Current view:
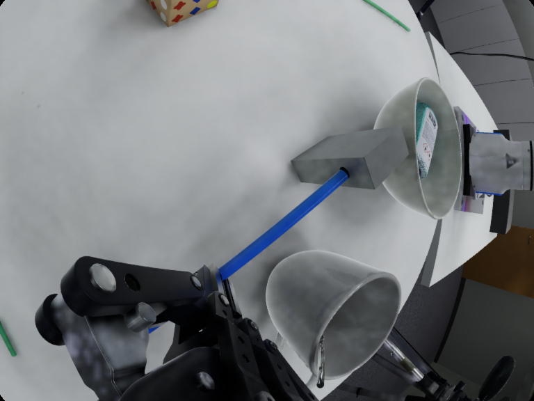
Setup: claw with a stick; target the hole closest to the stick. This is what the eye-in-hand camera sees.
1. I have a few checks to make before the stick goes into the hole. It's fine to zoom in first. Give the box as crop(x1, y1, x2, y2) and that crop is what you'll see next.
crop(280, 140, 380, 240)
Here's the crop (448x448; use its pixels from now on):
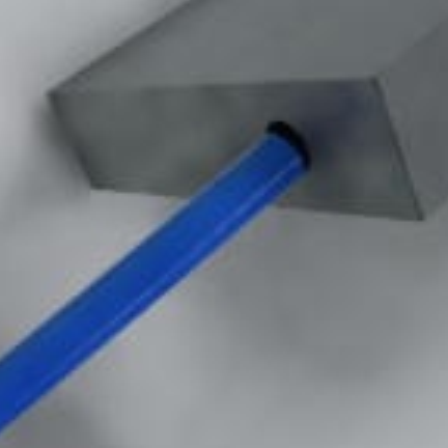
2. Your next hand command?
Swing the stick's tail end 10 deg toward the viewer, pivoting on its leading end. Shift the stick 2 mm away from the viewer. Then guide it straight in.
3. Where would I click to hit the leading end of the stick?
[285, 154]
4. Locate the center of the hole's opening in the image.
[288, 148]
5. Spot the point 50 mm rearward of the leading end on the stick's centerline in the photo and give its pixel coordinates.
[34, 362]
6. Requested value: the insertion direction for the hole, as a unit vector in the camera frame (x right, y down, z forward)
[0.78, -0.55, 0.30]
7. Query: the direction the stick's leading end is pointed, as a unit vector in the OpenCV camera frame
[0.78, -0.61, 0.13]
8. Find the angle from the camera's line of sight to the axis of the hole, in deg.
53 deg
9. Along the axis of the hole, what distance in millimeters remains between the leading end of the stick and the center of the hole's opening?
2 mm
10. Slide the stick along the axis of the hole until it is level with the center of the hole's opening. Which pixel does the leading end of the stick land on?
[295, 146]
